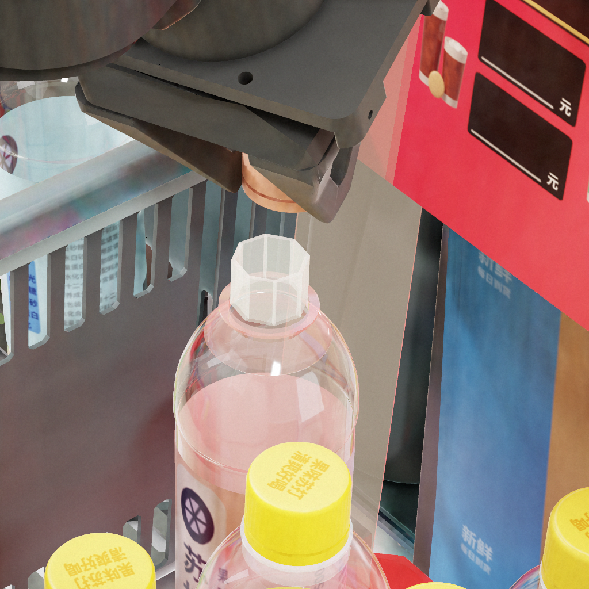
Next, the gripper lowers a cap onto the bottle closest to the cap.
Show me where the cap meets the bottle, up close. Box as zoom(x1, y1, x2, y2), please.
zoom(190, 140, 400, 350)
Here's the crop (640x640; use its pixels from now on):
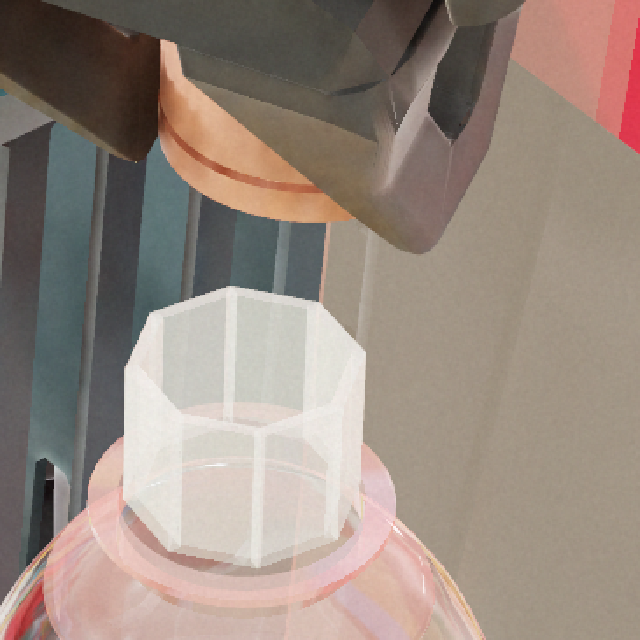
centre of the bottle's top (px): (246, 360)
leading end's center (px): (310, 129)
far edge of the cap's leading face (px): (313, 39)
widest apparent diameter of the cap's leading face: 304 px
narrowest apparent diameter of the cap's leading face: 182 px
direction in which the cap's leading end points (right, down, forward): [-0.02, 0.77, 0.64]
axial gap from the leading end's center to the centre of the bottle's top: 33 mm
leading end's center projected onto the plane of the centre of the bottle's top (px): (300, 394)
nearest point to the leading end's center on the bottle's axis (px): (254, 95)

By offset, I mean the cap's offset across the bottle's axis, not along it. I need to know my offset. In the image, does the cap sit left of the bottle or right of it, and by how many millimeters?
Right of it, 6 mm

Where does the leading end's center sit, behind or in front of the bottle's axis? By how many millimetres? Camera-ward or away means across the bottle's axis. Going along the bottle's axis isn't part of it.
in front, 5 mm

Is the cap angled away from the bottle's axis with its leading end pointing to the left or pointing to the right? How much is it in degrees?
right, 1°
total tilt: 1°
